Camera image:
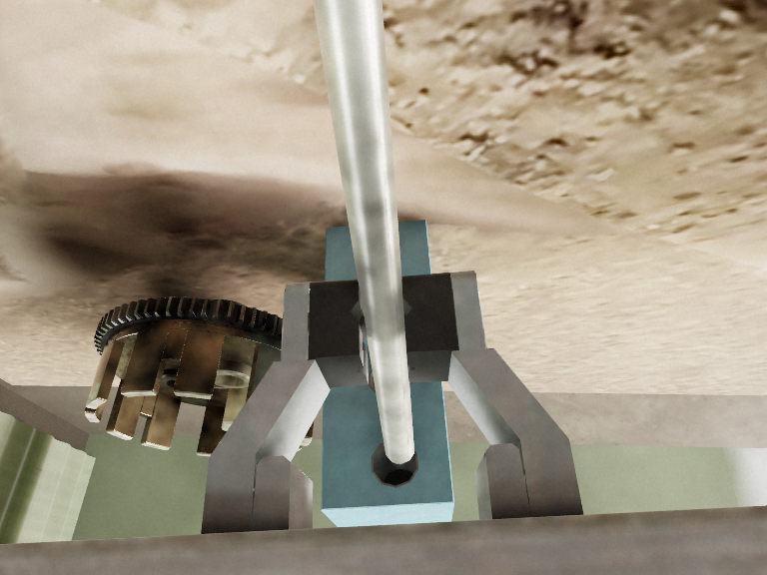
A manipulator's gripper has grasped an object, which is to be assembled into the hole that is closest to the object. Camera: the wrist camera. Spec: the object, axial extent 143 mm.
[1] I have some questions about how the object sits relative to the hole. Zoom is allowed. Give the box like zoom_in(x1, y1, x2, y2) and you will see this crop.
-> zoom_in(350, 400, 460, 510)
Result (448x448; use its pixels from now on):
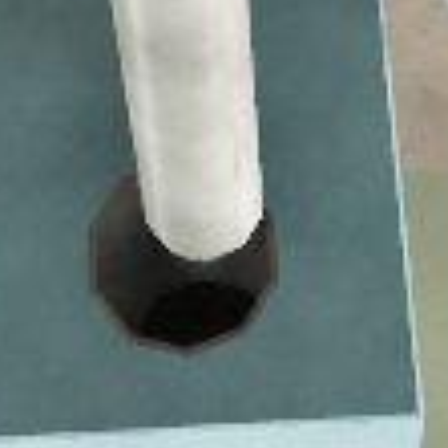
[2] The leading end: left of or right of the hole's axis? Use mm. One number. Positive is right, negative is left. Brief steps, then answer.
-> Leading end at (203, 201), hole at (182, 255)
Gap along the axis ≈ 15.9 mm
Pushed straight in, it lands at (214, 254)
Its miss has a component of 32.0 px right
Scale that way ≈ 12.46 px/mm
Offset = 32.0 / 12.46 = 2.6 mm
Final answer: 2.6
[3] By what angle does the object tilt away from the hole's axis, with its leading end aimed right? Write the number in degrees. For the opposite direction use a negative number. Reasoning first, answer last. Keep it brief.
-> Leading end at (203, 201)
20 mm back along its center line: (188, 70)
If it were straight, that would be at (187, 120)
The difference has a component of 1.2 px right
At about 14.89 px/mm, that's 1.2 / 14.89 = 0.1 mm
Its back end leans asin(0.1 / 20) = 0° that way
Final answer: 0
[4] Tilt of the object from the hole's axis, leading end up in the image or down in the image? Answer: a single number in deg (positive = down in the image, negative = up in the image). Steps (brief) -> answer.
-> Leading end at (203, 201)
20 mm back along its center line: (188, 70)
If it were straight, that would be at (187, 120)
The difference has a component of 52.0 px up in the image
At about 14.77 px/mm, that's 52.0 / 14.77 = 3.5 mm
Its back end leans asin(3.5 / 20) = 10° that way, so its leading end points down in the image
Final answer: 10
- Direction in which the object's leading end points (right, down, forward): [0.07, 0.66, 0.75]
